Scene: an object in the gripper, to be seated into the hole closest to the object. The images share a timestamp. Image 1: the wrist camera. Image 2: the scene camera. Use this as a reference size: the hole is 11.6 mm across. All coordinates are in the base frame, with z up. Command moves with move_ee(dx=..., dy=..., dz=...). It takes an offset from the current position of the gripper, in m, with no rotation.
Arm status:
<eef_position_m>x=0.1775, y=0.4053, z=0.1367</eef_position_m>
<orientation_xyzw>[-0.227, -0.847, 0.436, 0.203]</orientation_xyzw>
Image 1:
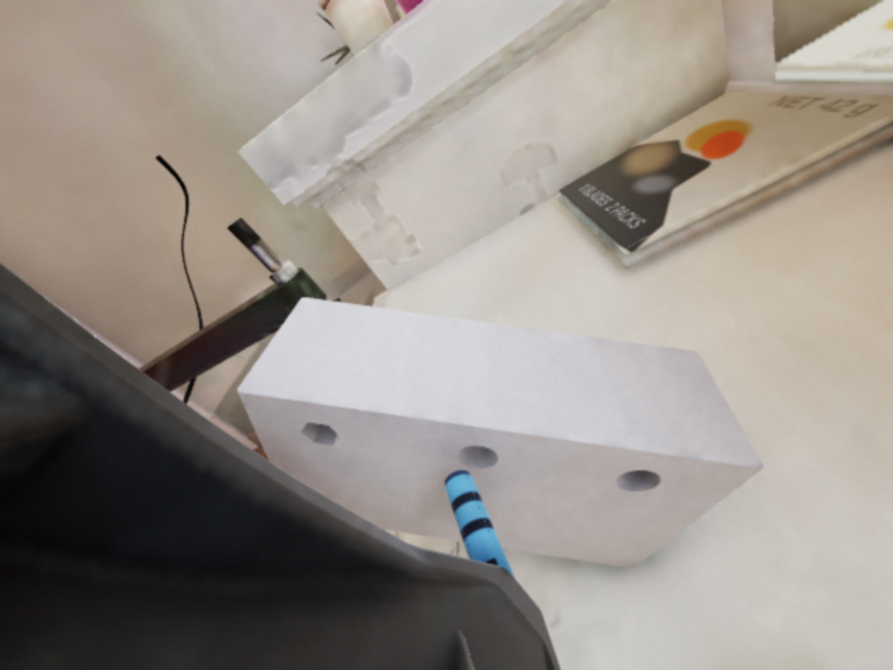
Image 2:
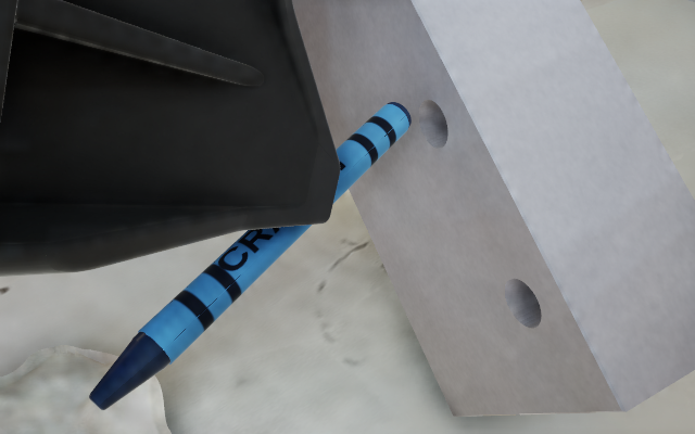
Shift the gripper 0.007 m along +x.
move_ee(dx=0.0070, dy=0.0000, dz=0.0000)
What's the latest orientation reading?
[-0.227, -0.847, 0.436, 0.203]
